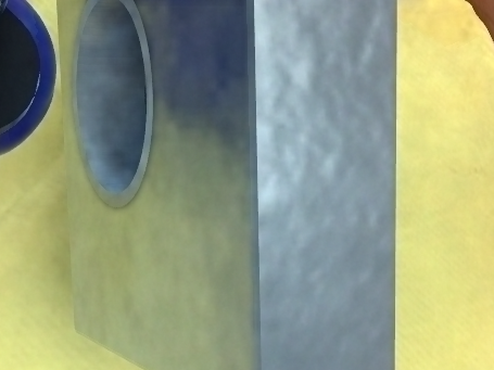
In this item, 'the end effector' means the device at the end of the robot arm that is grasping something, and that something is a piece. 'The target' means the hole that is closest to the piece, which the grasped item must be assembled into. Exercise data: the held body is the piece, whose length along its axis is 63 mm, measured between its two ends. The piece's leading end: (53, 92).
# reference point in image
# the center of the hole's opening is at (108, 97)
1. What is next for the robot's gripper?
Swing the piece's back end 15° toward the bottom of the picture and 19° toward the viewer, pivoting on its leading end. Move the piece 1 mm toward the bottom of the picture and 8 mm toward the viewer. Then slide it straight in.
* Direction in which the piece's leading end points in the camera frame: [0.95, 0.23, 0.19]
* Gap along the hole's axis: 9 mm
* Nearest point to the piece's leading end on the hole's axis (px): (66, 97)
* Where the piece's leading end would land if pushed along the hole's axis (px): (94, 92)
